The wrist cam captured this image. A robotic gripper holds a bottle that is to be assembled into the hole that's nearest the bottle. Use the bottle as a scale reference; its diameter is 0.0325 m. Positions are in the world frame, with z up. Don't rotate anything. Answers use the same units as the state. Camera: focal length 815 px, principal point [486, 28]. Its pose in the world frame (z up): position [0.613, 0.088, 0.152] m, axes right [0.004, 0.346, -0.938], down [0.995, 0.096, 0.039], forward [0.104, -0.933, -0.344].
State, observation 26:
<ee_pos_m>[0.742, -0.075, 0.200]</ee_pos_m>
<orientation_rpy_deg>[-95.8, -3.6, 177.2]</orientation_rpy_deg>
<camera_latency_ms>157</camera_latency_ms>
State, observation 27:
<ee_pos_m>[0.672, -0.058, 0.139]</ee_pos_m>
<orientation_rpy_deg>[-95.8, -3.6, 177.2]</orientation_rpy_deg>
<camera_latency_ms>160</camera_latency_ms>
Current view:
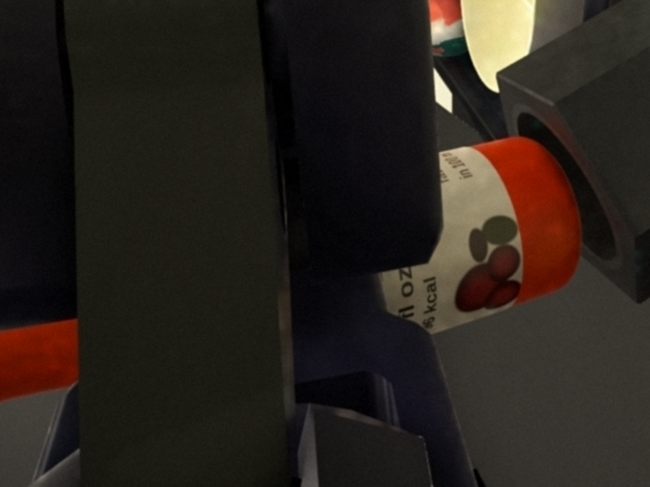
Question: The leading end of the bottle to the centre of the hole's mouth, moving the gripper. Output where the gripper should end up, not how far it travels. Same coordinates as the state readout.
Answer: [0.668, -0.059, 0.134]
